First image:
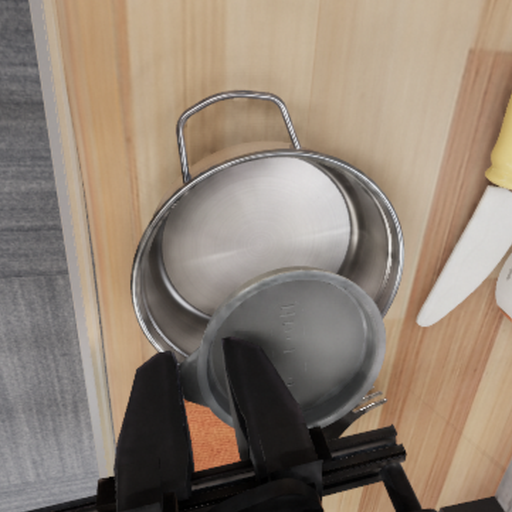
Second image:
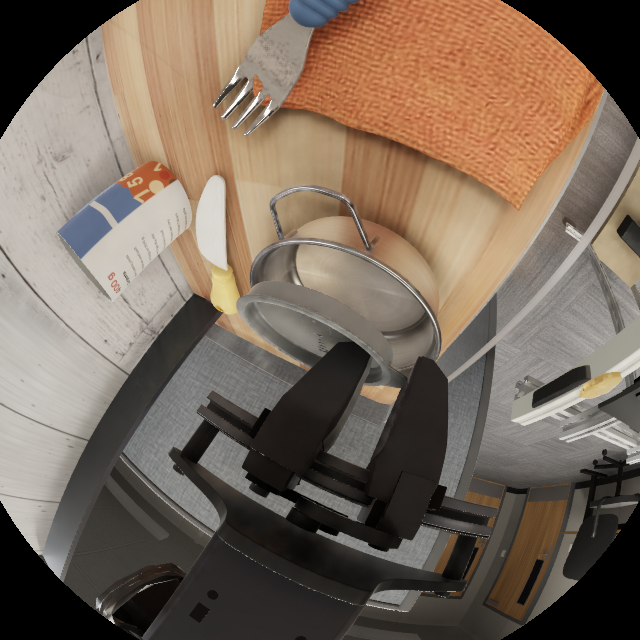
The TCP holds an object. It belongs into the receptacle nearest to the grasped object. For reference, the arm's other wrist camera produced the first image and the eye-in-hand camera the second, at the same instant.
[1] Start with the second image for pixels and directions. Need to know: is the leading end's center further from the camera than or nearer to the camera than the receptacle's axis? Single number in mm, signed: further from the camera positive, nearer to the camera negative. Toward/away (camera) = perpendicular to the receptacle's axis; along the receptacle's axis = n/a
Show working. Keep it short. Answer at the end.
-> The second image: leading end at [318, 330], receptacle at [335, 327]
The first image: leading end at [289, 346], receptacle at [277, 284]
Let g be the gap along the axis, d the offset away from the second image's camera, and s the offset to the right in the second image
s ≈ -5.6 mm
In the second image it looks 4.3 mm out along the axis: 0.86 g + 0.5 d + 0.01 s = 4.3
In the first image it looks 21.3 mm out along the axis: 0.58 g - 0.66 d - 0.47 s = 21.3
Solving: g = 14.2 mm, d = -15.8 mm
Answer: -15.8
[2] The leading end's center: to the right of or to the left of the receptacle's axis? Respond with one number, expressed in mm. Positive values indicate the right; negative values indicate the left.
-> -5.6
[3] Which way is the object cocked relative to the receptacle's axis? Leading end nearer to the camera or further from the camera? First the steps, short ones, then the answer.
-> Leading end at [318, 330]
10 mm back along its center line: [307, 353]
If it were straight, that would be at [306, 351]
The difference has a component of 1.3 px further from the camera
At about 1.01 px/mm, that's 1.3 / 1.01 = 1.3 mm
Its back end leans asin(1.3 / 10) = 7° that way, so its leading end points nearer to the camera
Answer: nearer
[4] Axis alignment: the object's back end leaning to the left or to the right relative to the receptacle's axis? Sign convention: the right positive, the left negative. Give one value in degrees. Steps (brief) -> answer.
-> Leading end at [318, 330]
10 mm back along its center line: [307, 353]
If it were straight, that would be at [306, 351]
The difference has a component of 1.0 px to the right
At about 2.69 px/mm, that's 1.0 / 2.69 = 0.4 mm
Its back end leans asin(0.4 / 10) = 2° that way, so its leading end points to the left
Answer: 2
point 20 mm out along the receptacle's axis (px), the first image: [291, 318]
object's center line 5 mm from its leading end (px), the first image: [293, 354]
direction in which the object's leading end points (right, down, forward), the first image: [-0.26, -0.36, 0.90]
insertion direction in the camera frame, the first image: [-0.26, -0.48, 0.84]
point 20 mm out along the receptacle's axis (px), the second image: [316, 362]
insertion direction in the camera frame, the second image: [0.44, -0.75, 0.50]
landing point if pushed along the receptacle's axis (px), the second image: [333, 304]
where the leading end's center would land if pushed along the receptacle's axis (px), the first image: [280, 322]
